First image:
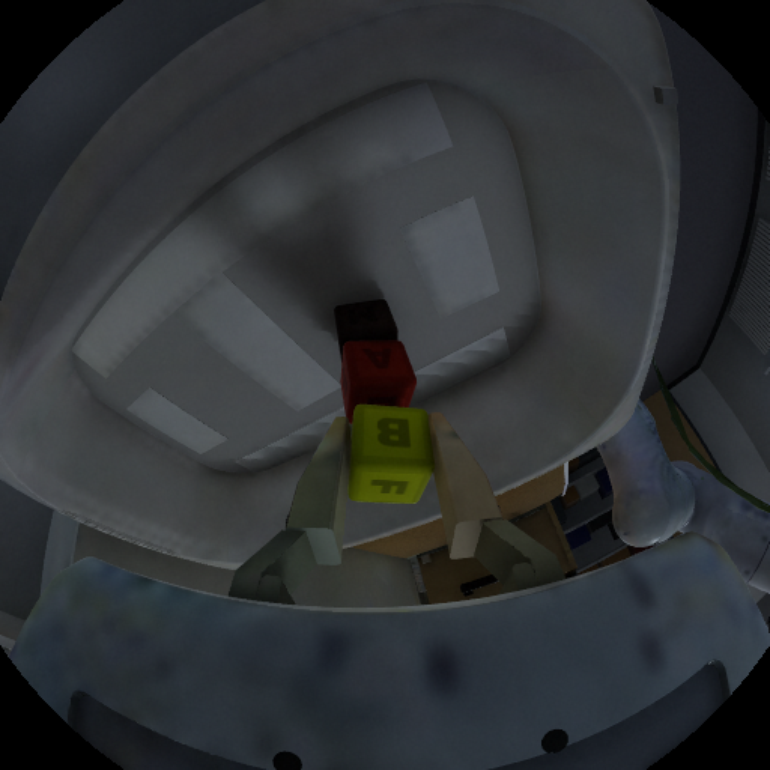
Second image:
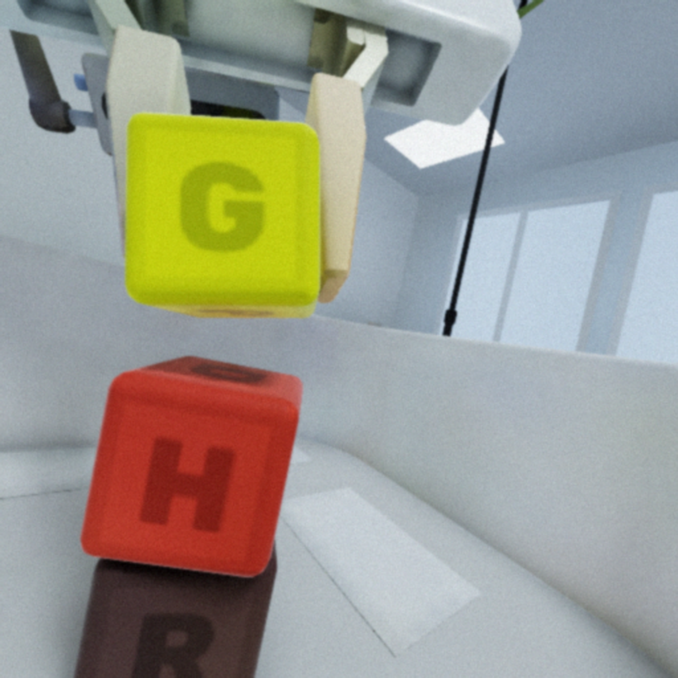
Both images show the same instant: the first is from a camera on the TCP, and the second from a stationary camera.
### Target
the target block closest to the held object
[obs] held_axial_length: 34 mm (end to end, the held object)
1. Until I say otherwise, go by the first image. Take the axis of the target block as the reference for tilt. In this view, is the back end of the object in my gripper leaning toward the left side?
Yes
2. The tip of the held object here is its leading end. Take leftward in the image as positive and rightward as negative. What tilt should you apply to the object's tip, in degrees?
10°
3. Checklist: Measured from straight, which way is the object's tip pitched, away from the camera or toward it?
The tip is pitched 7° away from the camera.
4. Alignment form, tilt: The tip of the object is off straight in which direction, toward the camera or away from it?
The tip is off straight by 7° away from the camera.
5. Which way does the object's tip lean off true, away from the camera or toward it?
Away
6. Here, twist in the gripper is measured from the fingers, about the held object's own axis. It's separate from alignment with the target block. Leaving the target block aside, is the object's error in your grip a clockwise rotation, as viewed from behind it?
Yes
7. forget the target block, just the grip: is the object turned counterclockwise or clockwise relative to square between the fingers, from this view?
clockwise
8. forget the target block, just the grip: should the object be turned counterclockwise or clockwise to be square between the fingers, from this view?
counterclockwise
